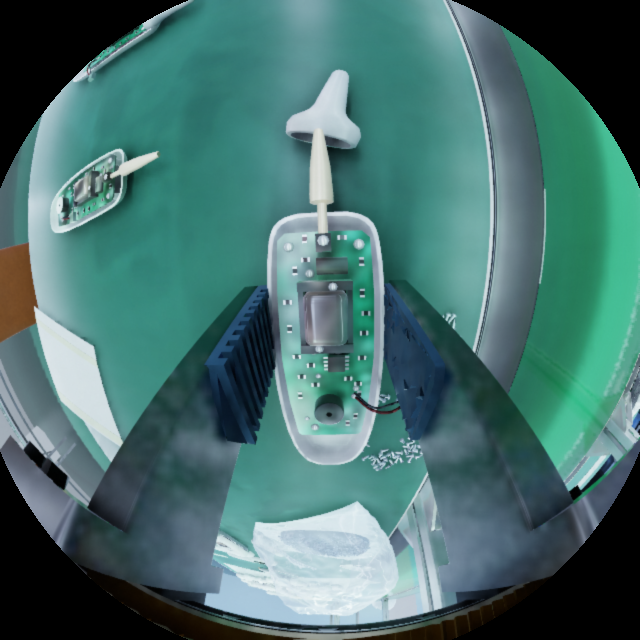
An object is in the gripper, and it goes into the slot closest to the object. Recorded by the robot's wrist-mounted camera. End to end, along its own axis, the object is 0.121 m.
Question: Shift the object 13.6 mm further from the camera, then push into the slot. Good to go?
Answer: No. Tilt the object's tail end 15° to the left and 9° further from the camera, pivoting on its leading end. Then make that move, and push it straight in.
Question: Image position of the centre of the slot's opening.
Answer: (320, 139)
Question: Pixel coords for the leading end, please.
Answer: (318, 130)
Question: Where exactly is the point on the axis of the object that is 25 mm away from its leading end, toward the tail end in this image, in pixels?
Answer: (321, 203)
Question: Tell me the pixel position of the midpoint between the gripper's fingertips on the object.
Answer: (326, 316)
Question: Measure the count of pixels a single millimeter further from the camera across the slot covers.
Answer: 1.0
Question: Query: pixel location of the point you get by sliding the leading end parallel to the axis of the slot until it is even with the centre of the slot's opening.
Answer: (320, 124)
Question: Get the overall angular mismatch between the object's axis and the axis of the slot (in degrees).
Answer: 18
